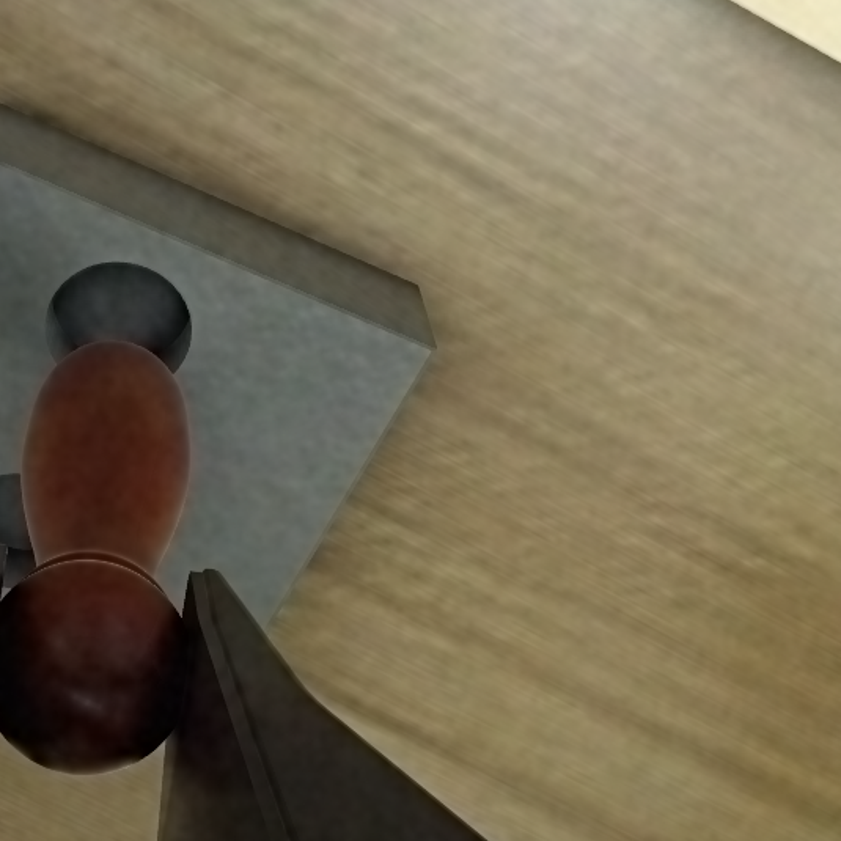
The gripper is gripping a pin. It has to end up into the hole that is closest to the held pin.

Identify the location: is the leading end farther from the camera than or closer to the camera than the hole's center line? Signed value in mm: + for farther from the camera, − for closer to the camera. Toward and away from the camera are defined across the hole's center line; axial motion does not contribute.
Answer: 1.6

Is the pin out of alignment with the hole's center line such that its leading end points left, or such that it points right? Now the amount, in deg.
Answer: 0.4° left

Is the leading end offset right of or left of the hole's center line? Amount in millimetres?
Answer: 0.4 mm right

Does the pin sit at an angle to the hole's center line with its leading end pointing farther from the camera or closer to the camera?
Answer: farther

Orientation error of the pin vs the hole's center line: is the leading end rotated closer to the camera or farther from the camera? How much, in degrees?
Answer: 7.5° farther

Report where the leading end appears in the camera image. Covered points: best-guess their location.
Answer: [112, 402]

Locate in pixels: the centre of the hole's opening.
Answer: [118, 330]

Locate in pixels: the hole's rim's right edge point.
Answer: [191, 339]

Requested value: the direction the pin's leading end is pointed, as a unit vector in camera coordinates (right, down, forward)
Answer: [0.05, -0.34, 0.94]

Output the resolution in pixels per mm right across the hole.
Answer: 7.6

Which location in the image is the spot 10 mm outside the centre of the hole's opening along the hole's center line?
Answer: [113, 363]

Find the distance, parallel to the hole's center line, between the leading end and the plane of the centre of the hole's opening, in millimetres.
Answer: 17.5 mm

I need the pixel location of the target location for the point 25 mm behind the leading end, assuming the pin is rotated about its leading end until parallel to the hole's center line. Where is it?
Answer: [98, 508]

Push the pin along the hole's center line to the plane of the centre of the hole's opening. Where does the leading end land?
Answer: [119, 341]
